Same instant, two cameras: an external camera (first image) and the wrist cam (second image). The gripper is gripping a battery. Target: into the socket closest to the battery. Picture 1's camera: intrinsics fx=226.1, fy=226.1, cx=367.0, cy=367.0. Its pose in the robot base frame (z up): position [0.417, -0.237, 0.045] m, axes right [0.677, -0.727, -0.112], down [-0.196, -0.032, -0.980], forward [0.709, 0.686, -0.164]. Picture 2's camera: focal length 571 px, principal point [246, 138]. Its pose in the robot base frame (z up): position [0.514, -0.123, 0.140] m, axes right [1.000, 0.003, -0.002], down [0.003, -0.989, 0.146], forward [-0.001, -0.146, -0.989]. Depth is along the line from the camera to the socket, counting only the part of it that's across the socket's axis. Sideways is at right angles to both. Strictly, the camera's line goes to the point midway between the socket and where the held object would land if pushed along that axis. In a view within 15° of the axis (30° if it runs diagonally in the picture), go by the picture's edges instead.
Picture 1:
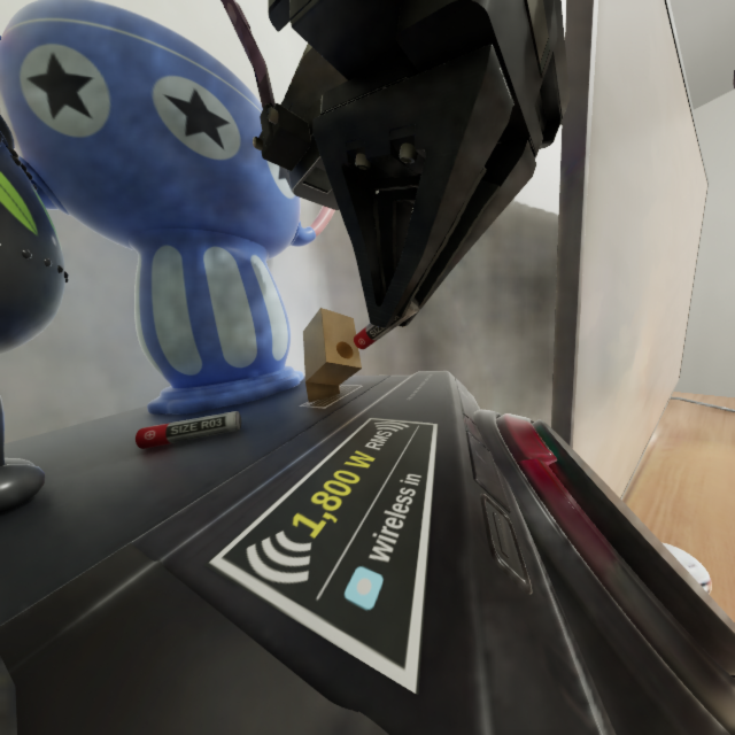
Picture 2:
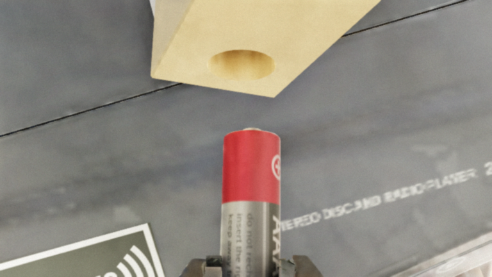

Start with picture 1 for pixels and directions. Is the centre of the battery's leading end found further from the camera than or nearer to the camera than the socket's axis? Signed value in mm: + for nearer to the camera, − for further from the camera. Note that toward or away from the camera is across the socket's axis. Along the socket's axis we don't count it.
-1.1
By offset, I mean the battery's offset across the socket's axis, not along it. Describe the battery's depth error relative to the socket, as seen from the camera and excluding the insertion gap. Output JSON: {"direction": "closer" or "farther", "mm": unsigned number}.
{"direction": "farther", "mm": 1.1}
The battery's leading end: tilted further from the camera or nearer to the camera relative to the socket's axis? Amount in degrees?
further, 2°
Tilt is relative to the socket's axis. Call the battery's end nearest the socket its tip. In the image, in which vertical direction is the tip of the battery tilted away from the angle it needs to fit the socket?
Up
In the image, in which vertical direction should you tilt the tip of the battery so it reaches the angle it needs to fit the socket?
Down
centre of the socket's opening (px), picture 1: [344, 350]
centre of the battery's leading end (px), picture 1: [358, 343]
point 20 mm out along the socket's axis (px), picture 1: [362, 333]
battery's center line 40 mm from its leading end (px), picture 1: [406, 307]
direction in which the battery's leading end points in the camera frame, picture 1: [-0.61, 0.37, 0.70]
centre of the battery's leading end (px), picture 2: [252, 130]
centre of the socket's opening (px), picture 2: [241, 66]
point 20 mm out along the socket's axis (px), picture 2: [240, 170]
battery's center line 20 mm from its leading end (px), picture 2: [250, 241]
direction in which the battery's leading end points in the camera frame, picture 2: [0.02, -0.96, 0.27]
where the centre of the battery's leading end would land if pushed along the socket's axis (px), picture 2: [252, 71]
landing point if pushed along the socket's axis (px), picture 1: [348, 352]
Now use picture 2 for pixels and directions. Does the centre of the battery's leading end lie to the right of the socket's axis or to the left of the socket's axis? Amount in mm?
right, 2.0 mm
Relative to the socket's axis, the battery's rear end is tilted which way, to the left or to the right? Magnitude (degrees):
left, 1°
